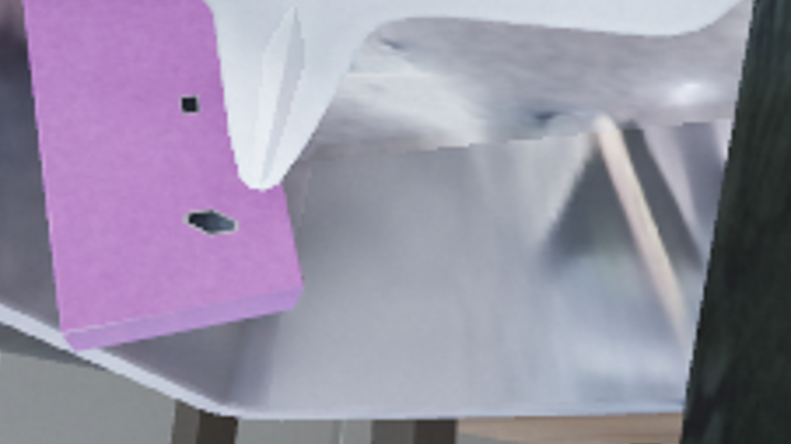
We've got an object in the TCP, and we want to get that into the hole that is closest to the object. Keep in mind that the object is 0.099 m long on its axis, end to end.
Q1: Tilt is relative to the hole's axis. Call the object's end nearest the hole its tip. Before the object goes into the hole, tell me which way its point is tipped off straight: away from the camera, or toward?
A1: Away
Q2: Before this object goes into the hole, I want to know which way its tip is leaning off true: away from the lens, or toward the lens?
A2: Away from the lens
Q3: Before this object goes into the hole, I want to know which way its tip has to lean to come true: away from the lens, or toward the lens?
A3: Toward the lens
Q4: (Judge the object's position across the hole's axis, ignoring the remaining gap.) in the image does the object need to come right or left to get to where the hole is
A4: left
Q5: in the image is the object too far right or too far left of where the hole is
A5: too far right
